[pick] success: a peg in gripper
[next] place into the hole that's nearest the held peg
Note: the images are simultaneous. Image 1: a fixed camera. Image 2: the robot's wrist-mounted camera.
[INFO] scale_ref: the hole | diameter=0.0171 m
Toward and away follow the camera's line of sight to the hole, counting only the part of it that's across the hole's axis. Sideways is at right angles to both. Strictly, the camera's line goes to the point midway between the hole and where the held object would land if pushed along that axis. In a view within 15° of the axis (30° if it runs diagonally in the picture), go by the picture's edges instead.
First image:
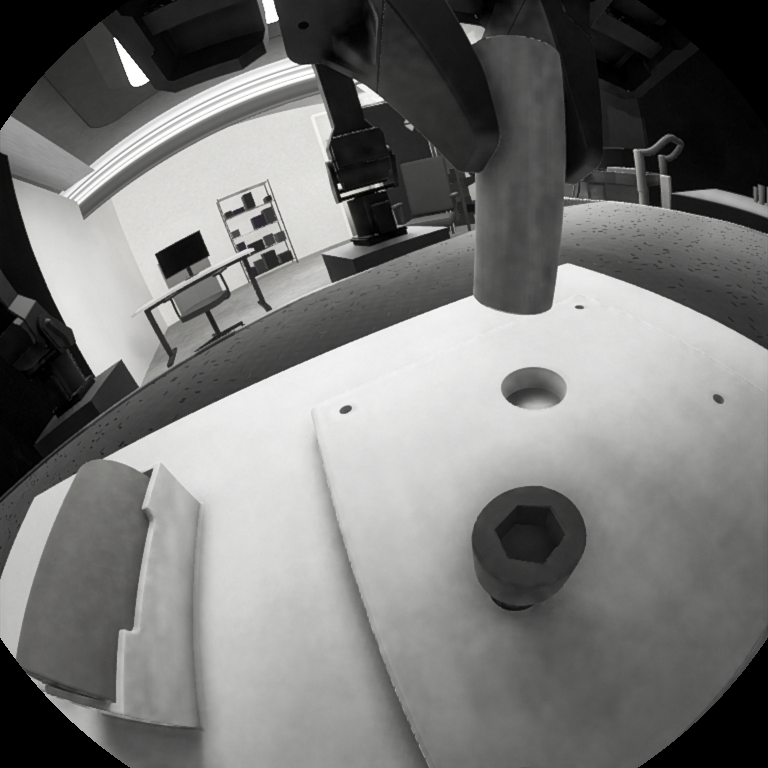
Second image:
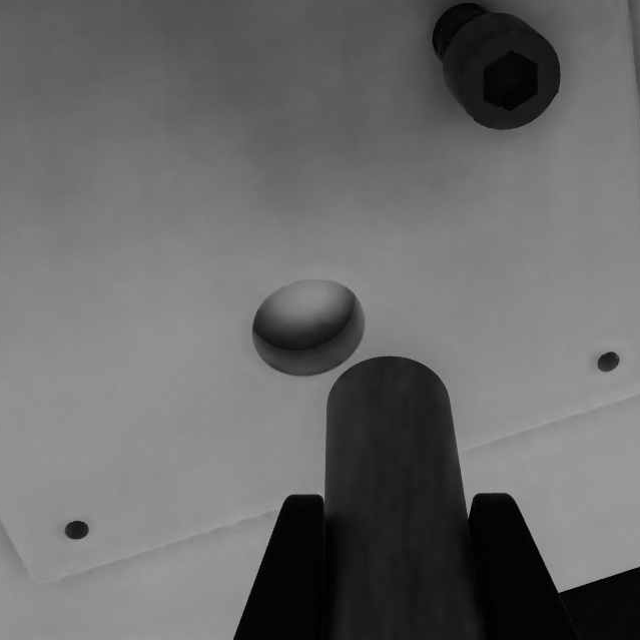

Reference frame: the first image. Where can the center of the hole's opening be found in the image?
(534, 386)
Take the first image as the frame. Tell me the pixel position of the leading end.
(512, 300)
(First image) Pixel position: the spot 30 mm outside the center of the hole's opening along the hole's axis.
(530, 270)
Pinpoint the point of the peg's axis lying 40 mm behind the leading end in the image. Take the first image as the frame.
(517, 94)
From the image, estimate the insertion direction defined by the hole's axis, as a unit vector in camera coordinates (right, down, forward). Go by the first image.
[0.27, 0.79, 0.55]
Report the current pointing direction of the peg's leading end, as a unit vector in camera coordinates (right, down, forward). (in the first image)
[0.07, 0.81, 0.58]
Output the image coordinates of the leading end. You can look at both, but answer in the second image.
(388, 406)
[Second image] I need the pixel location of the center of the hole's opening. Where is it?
(309, 328)
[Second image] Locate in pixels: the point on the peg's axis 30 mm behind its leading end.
(398, 565)
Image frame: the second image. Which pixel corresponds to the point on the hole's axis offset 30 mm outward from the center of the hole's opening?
(348, 449)
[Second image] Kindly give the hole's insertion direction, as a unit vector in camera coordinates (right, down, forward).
[-0.17, -0.46, 0.87]
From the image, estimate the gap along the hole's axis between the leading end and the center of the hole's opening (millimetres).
25.8 mm
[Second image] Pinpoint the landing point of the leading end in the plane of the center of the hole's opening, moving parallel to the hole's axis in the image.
(348, 307)
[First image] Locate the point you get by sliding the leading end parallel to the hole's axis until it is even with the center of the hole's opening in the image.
(517, 399)
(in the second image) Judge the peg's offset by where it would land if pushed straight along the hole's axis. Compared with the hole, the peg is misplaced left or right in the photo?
Right
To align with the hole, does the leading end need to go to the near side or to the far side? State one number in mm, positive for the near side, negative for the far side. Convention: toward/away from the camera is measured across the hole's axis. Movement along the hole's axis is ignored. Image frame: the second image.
-1.1
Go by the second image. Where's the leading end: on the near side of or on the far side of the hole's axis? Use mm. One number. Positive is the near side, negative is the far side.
+1.1
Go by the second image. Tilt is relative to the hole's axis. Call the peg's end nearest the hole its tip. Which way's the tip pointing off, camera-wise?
Away from the camera.
